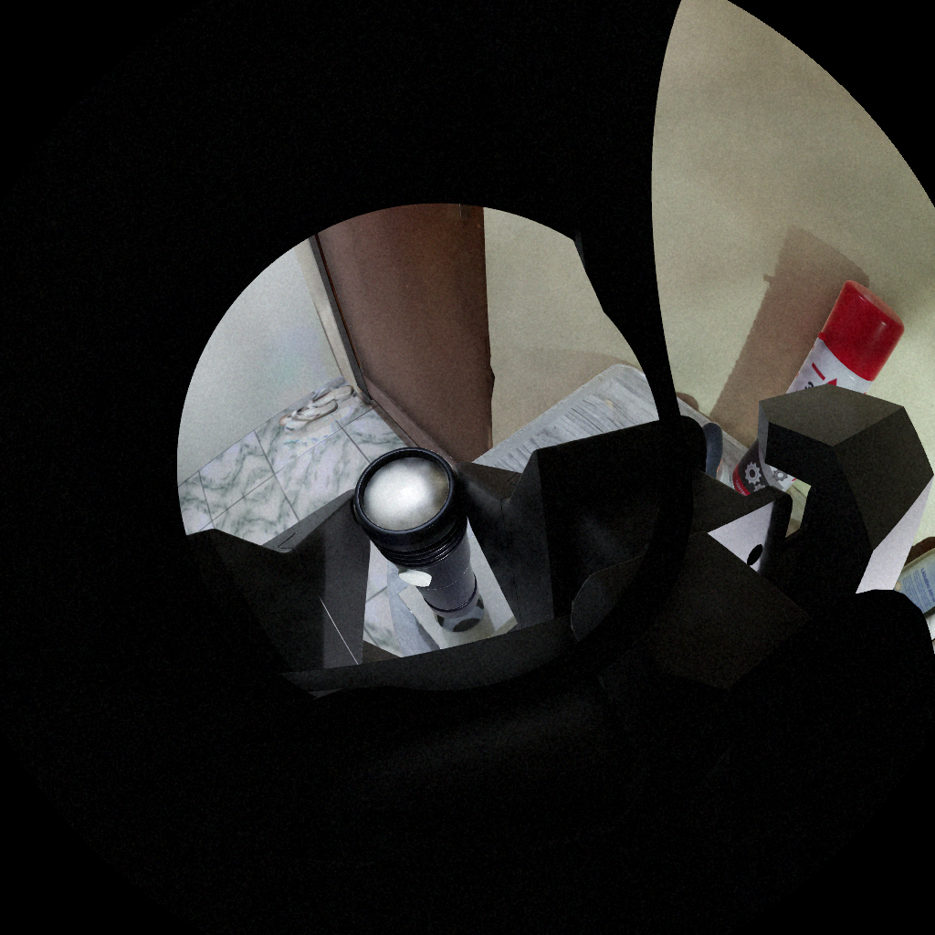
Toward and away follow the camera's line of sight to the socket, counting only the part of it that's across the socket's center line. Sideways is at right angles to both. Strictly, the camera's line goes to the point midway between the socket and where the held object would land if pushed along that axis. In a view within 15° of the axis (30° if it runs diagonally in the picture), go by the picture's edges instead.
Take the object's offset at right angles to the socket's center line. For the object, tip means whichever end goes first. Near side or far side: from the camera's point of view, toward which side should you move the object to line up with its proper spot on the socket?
Near side
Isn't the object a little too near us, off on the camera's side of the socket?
No
